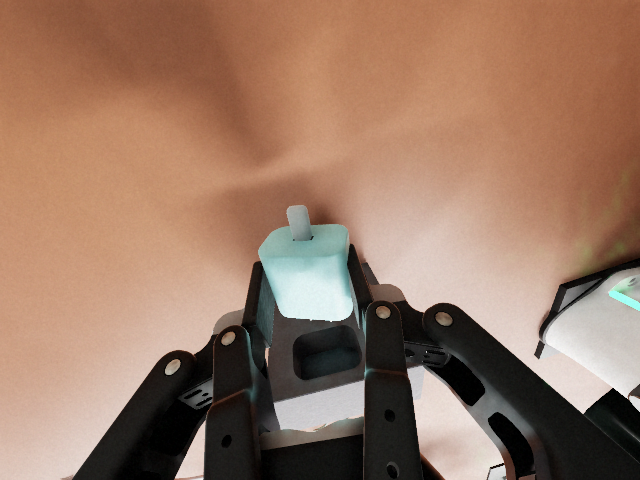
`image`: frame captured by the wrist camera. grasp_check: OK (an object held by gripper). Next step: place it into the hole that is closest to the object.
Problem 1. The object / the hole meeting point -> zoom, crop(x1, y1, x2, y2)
crop(140, 150, 430, 440)
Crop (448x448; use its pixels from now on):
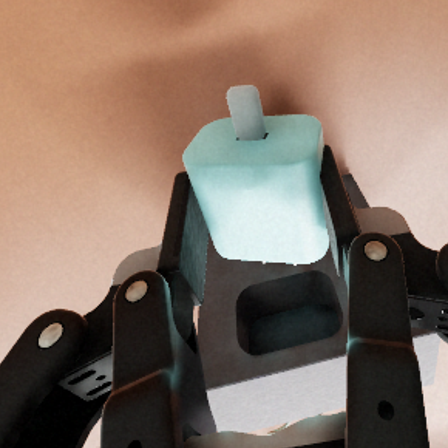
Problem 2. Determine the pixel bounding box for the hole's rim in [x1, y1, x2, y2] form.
[235, 271, 342, 354]
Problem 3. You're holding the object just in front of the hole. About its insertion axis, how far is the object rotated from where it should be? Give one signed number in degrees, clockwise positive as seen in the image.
+21°
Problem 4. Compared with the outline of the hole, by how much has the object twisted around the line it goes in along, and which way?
Clockwise, 21°.
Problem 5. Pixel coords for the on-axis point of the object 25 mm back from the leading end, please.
[269, 212]
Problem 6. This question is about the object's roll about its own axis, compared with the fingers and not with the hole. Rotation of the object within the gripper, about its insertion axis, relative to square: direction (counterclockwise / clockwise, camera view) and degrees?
clockwise, 16°
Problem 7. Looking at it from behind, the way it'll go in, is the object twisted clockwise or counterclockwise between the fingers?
clockwise
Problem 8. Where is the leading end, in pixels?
[280, 258]
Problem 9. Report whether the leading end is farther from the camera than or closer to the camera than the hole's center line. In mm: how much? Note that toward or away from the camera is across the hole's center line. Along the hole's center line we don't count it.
0.7 mm farther
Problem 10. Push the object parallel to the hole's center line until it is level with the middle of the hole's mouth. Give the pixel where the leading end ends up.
[292, 305]
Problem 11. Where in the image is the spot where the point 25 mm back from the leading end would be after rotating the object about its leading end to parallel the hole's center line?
[269, 213]
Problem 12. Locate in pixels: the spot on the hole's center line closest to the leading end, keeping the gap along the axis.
[274, 261]
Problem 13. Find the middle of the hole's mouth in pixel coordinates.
[287, 308]
